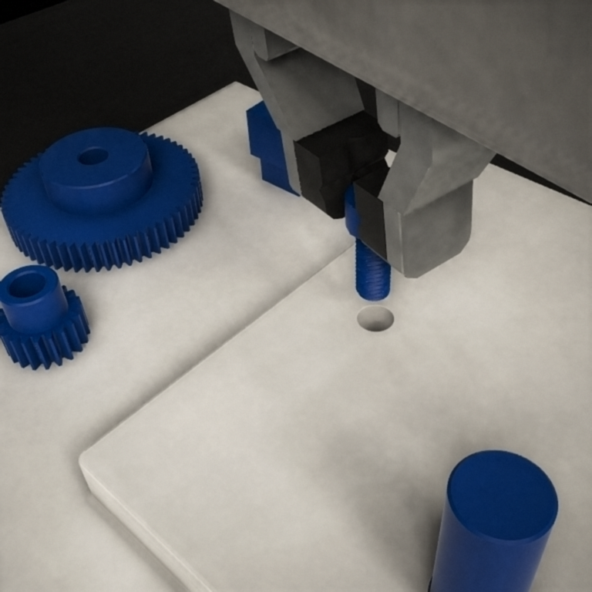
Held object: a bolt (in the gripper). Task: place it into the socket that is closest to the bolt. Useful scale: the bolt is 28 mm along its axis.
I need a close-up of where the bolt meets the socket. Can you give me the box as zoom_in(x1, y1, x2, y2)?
zoom_in(300, 260, 430, 390)
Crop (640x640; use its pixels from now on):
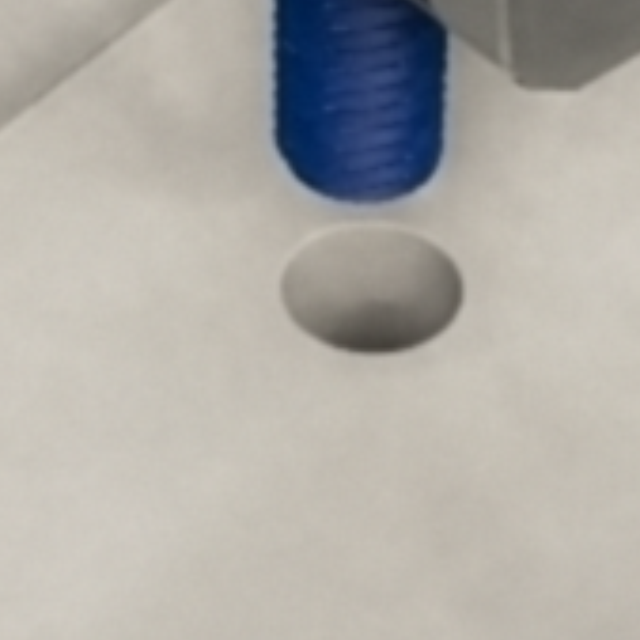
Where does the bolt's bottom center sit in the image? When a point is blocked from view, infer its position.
(358, 145)
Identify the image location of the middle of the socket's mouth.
(371, 285)
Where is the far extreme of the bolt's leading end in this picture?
(360, 86)
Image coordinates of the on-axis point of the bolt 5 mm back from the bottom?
(360, 70)
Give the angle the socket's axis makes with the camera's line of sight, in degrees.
44°
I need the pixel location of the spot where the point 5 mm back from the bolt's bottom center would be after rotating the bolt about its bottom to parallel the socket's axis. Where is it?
(360, 68)
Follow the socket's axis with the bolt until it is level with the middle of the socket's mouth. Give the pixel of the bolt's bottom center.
(353, 308)
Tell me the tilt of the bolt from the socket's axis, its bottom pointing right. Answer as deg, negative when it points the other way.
0
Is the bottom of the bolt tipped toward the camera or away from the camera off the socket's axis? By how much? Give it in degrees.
Away, 1°
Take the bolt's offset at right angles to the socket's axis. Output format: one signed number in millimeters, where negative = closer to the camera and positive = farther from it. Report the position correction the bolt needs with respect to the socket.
1.6
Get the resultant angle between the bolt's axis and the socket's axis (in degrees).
1°
